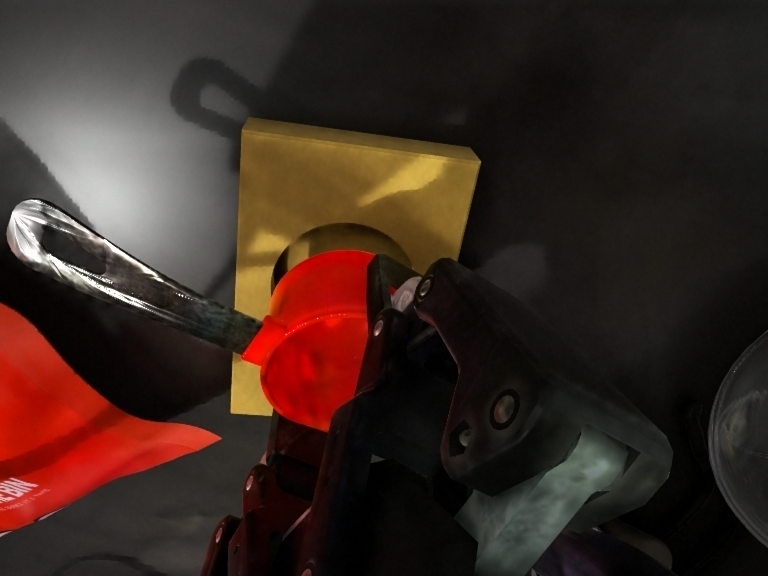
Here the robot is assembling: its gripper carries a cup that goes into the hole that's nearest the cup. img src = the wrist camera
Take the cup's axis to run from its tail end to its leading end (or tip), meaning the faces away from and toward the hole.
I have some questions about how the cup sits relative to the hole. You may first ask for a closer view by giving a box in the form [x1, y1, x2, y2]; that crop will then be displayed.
[190, 150, 470, 430]
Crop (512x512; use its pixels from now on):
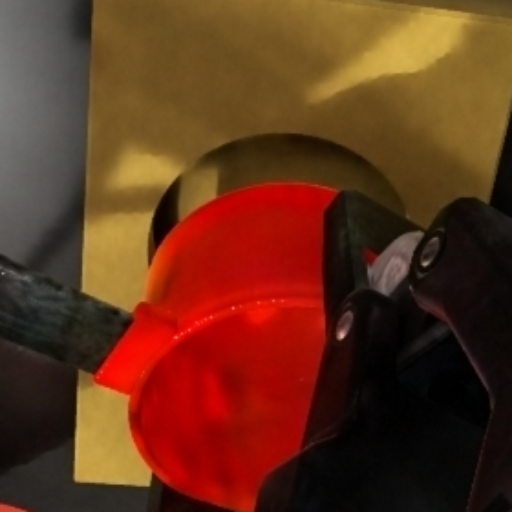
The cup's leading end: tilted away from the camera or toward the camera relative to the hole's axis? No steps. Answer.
toward
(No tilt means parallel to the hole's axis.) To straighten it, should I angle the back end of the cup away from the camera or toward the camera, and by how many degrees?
Toward the camera, 10 degrees
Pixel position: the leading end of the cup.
(283, 285)
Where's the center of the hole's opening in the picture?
(281, 256)
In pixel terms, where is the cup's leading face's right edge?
(413, 279)
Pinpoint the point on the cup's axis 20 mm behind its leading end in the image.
(287, 359)
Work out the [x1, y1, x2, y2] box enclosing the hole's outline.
[147, 133, 412, 365]
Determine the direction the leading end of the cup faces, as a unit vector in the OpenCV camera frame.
[-0.09, -0.62, 0.78]
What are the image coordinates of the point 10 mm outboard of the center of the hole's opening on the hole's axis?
(282, 281)
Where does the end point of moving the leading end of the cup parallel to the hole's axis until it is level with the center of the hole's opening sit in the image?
(282, 257)
